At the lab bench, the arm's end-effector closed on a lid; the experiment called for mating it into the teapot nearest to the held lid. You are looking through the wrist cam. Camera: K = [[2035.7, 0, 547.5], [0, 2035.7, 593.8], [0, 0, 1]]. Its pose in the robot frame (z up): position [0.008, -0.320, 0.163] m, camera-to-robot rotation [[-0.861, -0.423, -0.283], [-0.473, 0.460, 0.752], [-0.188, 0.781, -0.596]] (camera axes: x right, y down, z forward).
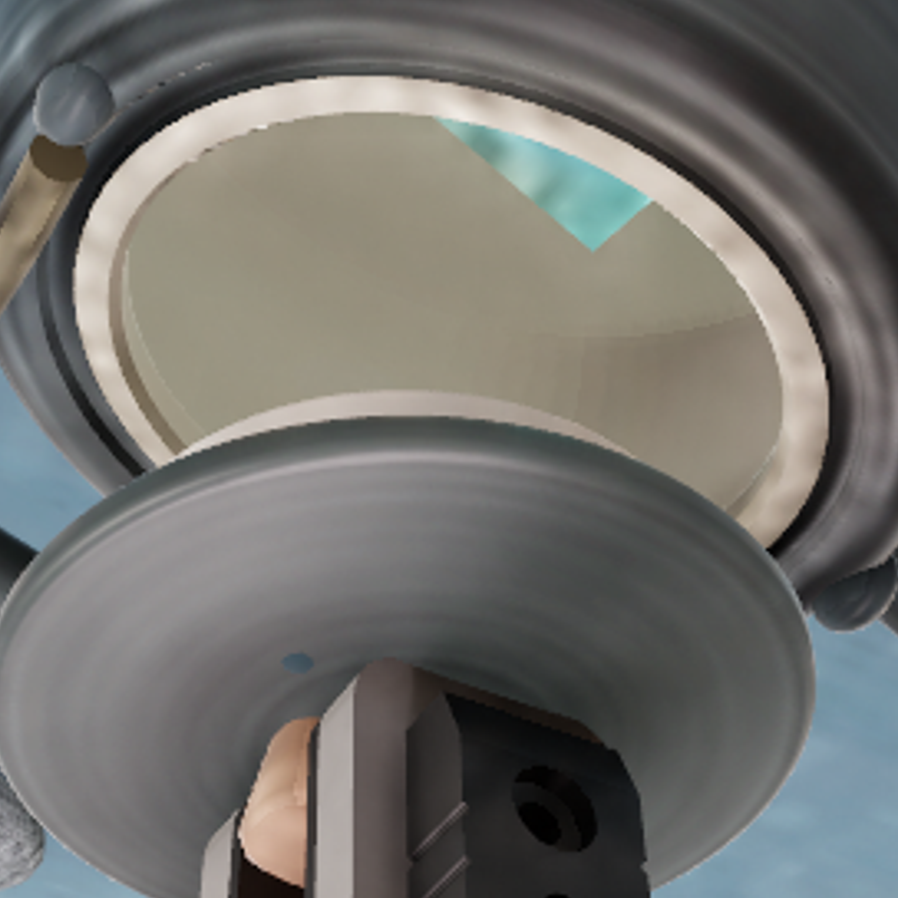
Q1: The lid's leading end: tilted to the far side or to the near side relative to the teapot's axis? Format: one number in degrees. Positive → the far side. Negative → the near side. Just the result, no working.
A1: 6
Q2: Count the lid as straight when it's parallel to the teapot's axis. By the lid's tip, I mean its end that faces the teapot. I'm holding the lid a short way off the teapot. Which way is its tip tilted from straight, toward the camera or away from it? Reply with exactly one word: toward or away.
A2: away
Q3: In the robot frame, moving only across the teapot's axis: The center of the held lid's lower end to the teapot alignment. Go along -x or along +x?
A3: +x
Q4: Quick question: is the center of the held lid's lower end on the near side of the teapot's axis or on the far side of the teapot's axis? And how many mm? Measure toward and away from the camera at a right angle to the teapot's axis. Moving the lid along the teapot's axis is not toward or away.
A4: far side, 11.4 mm
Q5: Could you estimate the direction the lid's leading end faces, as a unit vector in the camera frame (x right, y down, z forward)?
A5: [-0.06, -0.76, 0.65]
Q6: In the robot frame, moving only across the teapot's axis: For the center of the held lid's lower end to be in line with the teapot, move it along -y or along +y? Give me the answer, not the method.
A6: -y
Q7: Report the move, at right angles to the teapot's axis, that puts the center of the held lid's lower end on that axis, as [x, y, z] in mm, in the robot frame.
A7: [4.8, -10.5, 0.0]
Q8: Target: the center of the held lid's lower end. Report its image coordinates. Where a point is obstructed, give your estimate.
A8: [405, 608]
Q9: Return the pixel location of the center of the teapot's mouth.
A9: [445, 391]
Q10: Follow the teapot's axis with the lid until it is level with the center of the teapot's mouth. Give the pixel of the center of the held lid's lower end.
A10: [440, 485]
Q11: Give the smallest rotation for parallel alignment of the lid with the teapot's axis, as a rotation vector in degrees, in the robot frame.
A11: [-9, 11, 0]
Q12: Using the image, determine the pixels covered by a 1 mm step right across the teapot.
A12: 12.9
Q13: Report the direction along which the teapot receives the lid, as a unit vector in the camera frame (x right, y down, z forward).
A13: [0.19, -0.78, 0.60]
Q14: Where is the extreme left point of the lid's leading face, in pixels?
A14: [92, 571]
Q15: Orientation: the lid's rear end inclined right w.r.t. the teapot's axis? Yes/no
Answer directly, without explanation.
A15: yes
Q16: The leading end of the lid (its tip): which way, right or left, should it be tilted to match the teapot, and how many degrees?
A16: Right, 13°
